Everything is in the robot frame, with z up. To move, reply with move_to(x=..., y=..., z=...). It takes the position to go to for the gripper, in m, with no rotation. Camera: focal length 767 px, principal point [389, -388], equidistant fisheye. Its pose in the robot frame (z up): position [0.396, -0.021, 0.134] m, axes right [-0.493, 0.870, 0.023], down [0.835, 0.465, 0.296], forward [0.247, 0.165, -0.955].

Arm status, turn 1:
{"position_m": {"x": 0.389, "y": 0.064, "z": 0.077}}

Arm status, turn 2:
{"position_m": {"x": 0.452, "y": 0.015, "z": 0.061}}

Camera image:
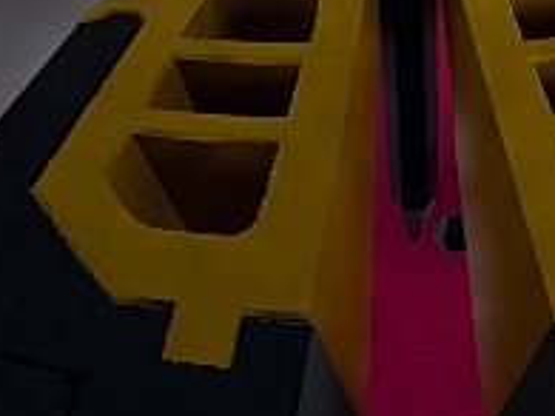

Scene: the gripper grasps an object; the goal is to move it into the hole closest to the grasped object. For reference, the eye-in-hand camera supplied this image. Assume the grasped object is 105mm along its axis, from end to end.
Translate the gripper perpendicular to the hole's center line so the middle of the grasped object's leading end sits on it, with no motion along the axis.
move_to(x=0.448, y=0.022, z=0.058)
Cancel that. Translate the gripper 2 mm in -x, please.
move_to(x=0.450, y=0.015, z=0.061)
